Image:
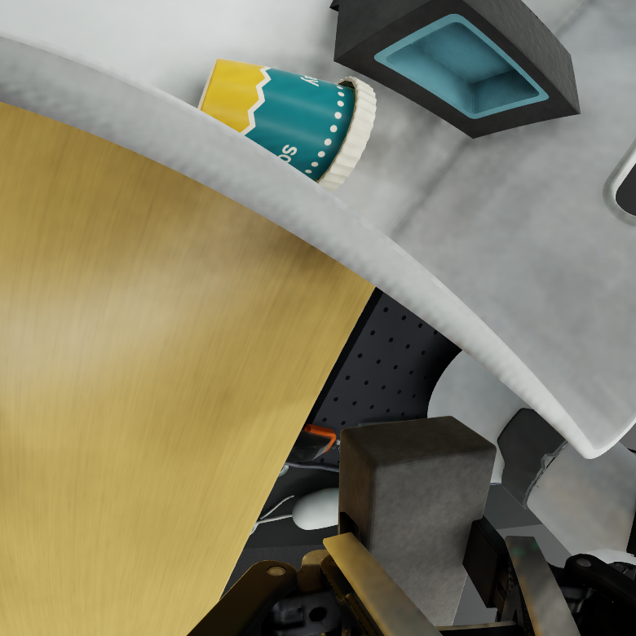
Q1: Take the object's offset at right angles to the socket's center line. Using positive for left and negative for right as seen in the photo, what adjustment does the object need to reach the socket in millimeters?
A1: -12.1 mm
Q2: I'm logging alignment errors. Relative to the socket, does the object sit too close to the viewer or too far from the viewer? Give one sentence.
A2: It sits too far from the viewer.
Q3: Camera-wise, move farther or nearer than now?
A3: Nearer
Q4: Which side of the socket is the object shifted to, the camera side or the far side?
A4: The far side, 5.7 mm.
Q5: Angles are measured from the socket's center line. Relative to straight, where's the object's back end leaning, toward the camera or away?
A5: It's leaning away from the camera.
